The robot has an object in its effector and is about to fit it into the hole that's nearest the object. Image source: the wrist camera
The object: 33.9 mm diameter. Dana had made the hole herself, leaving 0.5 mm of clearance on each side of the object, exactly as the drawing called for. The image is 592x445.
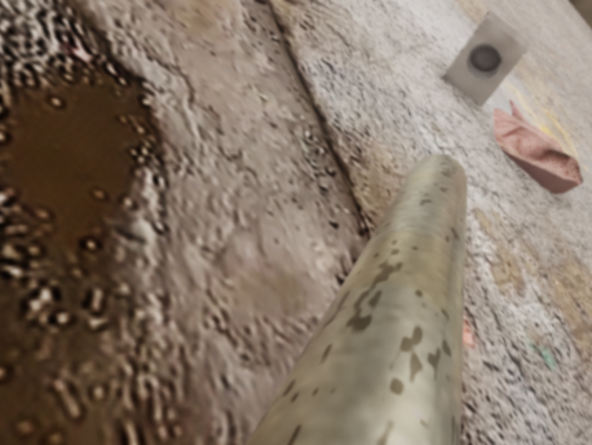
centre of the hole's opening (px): (483,62)
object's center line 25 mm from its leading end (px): (434,193)
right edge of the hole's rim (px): (500,63)
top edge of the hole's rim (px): (485,44)
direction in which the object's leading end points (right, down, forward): [0.14, -0.31, 0.94]
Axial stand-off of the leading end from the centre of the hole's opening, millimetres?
Hard to tell when looking along the axis: about 255 to 308 mm. A look from the side would settle it.
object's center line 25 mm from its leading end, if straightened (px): (430,204)
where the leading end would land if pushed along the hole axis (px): (478,66)
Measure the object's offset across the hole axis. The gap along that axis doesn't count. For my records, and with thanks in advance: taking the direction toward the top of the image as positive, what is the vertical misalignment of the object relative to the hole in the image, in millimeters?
-4 mm
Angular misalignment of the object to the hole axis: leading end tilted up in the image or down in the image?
down
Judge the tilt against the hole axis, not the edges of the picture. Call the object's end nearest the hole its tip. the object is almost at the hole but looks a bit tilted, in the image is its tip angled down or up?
its tip is angled down.
